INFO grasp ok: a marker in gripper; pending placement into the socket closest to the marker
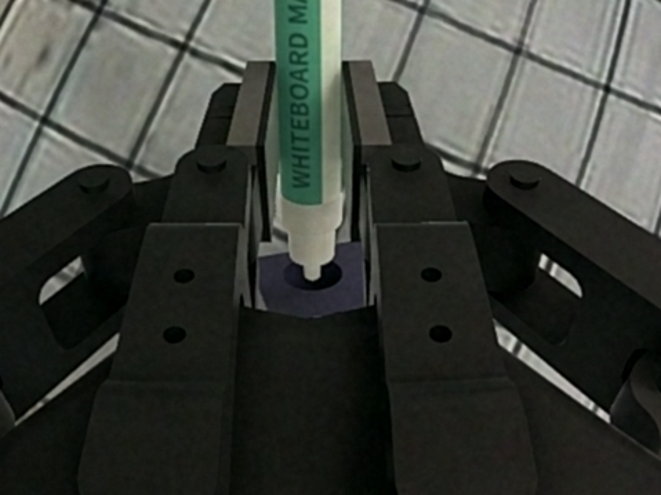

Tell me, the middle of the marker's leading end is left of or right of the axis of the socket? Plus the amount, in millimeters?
left, 0.1 mm
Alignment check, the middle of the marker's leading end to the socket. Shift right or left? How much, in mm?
right, 0.1 mm
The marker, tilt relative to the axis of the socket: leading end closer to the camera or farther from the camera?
farther
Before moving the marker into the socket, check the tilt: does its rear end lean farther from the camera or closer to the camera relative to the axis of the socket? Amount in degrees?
closer, 3.0°
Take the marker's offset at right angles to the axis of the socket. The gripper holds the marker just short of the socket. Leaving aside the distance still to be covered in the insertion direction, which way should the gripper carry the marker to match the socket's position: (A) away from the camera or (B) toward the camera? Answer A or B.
A
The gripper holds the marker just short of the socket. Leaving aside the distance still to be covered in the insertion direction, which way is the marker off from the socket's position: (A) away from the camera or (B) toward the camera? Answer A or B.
B
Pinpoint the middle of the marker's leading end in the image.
(312, 281)
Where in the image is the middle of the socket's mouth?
(312, 273)
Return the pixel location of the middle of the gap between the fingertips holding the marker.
(310, 113)
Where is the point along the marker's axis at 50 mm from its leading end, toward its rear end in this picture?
(309, 101)
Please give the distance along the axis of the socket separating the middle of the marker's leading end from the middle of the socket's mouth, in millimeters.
2.3 mm
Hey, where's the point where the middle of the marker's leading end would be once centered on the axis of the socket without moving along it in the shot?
(312, 266)
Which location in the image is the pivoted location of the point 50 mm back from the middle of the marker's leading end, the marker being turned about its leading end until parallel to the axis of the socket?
(309, 97)
